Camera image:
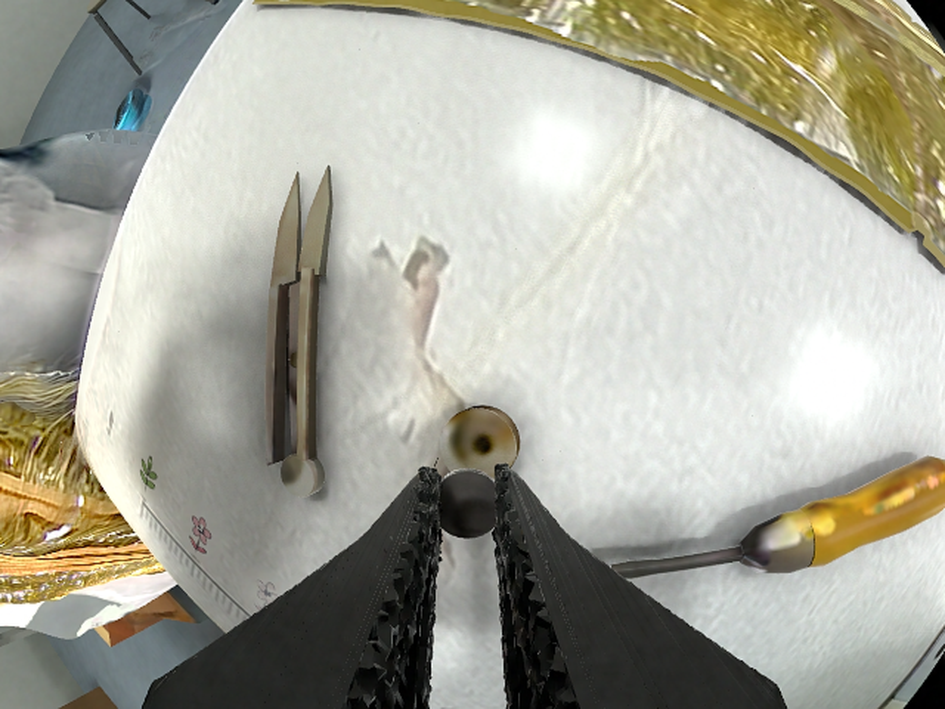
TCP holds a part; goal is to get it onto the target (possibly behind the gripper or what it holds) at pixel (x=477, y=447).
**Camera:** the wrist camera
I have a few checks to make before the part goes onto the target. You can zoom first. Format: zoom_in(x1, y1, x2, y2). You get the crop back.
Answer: zoom_in(380, 370, 610, 600)
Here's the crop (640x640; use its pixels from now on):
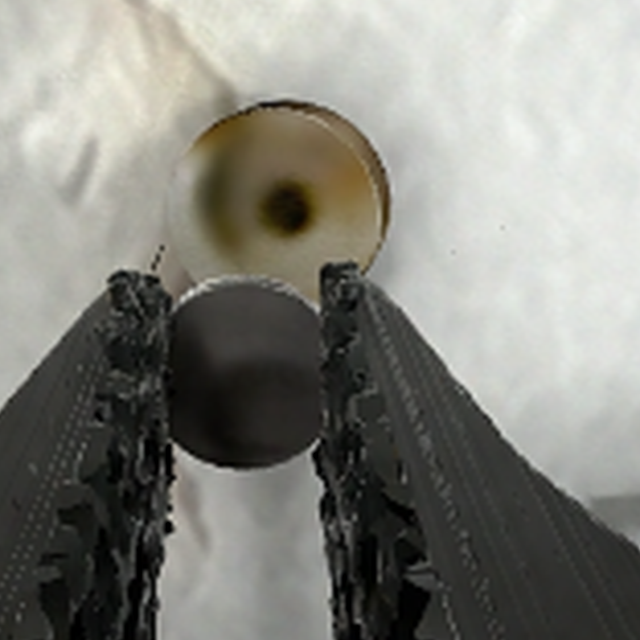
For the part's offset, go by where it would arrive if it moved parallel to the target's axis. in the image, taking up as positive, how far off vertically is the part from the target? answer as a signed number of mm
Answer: -8 mm
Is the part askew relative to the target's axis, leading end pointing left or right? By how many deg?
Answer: left, 14.4 degrees
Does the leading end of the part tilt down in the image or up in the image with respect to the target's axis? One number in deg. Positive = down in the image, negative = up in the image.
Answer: 5.0
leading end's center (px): (244,367)
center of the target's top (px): (271,216)
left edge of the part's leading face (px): (148,364)
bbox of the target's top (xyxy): [167, 108, 379, 321]
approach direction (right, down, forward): [0.25, 0.00, 0.97]
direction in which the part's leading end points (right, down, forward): [0.00, 0.09, 1.00]
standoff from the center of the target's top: 25 mm
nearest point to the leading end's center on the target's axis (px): (204,274)
